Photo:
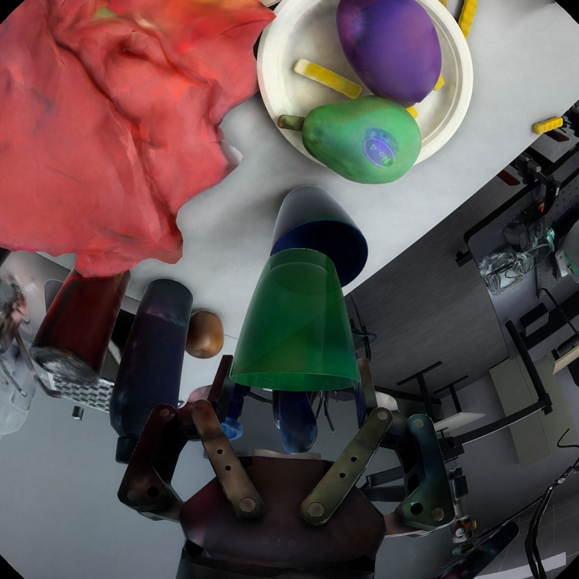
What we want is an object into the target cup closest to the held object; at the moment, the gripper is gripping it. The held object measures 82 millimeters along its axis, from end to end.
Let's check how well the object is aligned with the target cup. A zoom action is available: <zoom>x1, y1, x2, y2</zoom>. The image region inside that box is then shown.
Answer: <zoom>140, 160, 460, 480</zoom>
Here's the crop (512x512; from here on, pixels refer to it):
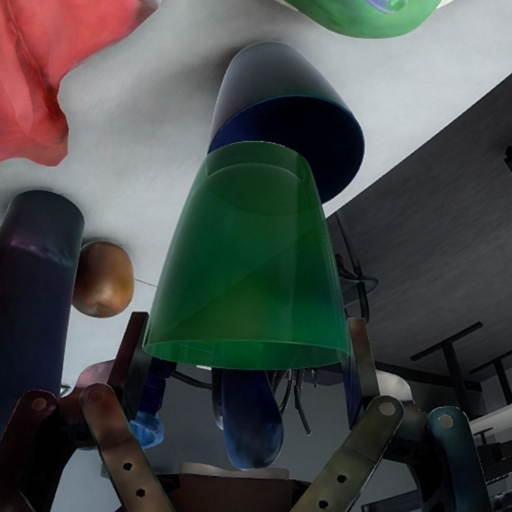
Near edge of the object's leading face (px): (244, 139)
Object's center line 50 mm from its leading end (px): (252, 279)
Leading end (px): (255, 173)
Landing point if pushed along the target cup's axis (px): (252, 155)
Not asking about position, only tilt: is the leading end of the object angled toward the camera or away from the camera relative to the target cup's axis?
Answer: Toward
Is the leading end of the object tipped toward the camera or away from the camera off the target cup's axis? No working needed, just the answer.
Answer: Toward
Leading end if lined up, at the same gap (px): (291, 178)
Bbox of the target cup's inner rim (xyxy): [210, 96, 362, 213]
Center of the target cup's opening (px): (287, 161)
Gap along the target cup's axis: 12.0 mm
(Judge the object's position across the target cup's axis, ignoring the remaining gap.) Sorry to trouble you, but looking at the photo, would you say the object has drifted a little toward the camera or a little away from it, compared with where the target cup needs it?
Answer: toward
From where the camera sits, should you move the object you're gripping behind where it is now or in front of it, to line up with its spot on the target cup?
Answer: Behind
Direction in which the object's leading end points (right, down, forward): [0.04, -0.88, 0.47]
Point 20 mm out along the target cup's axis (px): (294, 191)
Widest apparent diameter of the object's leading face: 112 px
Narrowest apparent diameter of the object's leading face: 61 px
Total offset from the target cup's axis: 17.8 mm
